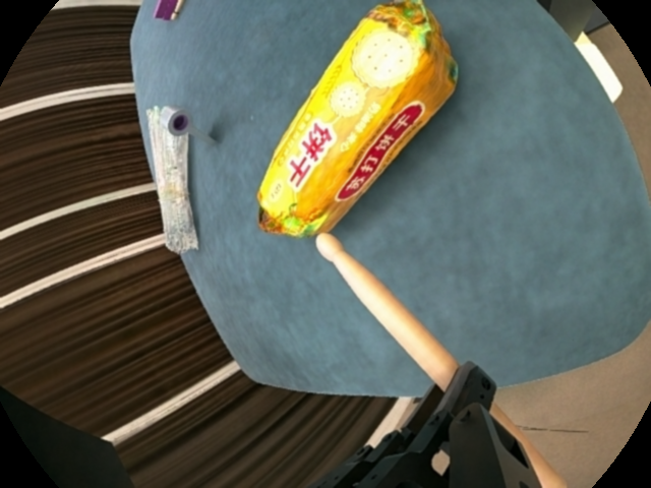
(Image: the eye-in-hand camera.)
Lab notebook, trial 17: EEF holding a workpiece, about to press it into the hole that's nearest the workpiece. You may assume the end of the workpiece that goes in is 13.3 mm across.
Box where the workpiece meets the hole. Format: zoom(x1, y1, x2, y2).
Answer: zoom(120, 20, 430, 330)
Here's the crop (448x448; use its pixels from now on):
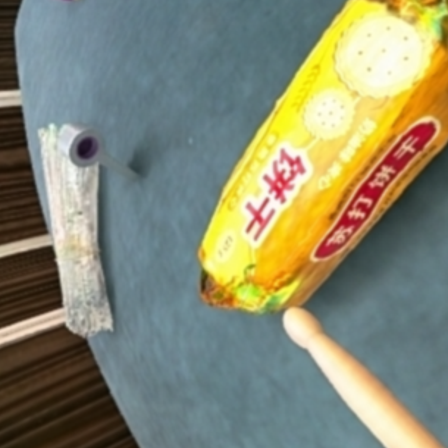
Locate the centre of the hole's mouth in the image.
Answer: (87, 148)
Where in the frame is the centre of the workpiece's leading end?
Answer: (287, 311)
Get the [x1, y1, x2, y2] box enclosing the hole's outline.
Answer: [77, 138, 96, 158]
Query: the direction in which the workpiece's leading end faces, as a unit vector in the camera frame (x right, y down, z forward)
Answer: [-0.59, -0.64, 0.49]
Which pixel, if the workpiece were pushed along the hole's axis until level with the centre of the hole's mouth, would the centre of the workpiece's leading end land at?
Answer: (86, 155)
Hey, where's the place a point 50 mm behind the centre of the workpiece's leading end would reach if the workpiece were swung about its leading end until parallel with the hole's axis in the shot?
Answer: (378, 382)
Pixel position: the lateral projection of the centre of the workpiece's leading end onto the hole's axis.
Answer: (292, 300)
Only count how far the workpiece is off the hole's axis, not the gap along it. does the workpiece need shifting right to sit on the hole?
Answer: yes
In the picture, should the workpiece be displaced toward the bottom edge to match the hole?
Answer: No
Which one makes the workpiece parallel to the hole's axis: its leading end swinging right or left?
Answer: Left
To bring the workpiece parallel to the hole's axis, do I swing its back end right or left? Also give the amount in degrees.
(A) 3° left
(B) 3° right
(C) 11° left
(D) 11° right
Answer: D
